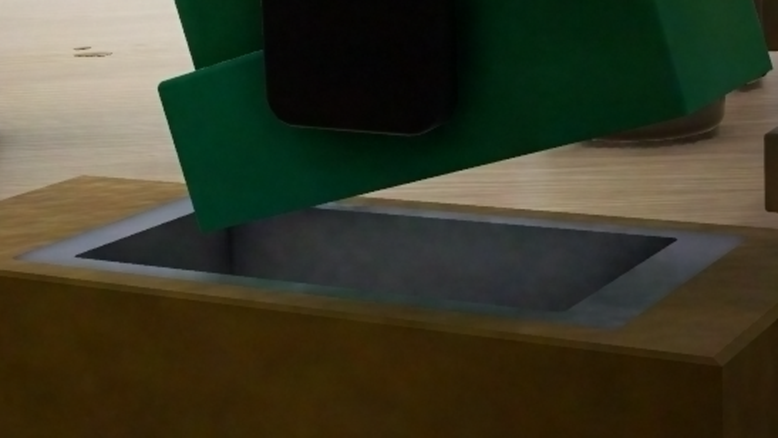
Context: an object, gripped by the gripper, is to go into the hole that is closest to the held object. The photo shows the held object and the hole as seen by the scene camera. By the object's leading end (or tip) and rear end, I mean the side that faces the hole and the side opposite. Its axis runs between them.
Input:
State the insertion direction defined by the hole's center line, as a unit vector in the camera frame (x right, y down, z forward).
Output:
[0.07, 0.98, 0.17]
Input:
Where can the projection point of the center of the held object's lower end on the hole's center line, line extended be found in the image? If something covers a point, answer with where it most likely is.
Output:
(363, 158)
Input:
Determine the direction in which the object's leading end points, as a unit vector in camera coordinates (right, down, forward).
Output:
[0.29, 0.96, 0.02]
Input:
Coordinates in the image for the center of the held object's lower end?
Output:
(478, 153)
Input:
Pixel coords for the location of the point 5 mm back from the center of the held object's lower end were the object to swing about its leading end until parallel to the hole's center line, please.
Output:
(477, 111)
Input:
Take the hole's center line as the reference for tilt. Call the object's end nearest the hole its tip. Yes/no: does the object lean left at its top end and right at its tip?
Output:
yes
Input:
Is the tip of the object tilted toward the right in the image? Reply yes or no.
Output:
yes
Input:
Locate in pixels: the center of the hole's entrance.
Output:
(367, 247)
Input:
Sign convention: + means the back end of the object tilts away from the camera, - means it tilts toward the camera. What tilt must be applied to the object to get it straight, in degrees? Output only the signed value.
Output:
-6.9
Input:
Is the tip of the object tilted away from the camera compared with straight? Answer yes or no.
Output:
no
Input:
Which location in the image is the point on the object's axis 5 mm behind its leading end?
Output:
(466, 112)
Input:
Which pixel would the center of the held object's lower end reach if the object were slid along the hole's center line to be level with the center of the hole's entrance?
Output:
(482, 243)
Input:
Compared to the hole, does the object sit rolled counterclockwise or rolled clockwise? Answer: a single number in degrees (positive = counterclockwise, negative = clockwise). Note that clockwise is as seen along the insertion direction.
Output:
1.4
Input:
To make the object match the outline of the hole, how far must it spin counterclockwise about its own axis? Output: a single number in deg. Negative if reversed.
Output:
-1.4
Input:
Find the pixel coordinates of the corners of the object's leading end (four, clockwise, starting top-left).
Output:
(198, 234), (326, 180), (775, 67), (686, 115)
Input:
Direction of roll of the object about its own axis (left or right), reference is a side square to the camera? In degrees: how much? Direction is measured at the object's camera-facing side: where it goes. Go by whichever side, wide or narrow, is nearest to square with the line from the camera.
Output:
Left, 27.5°
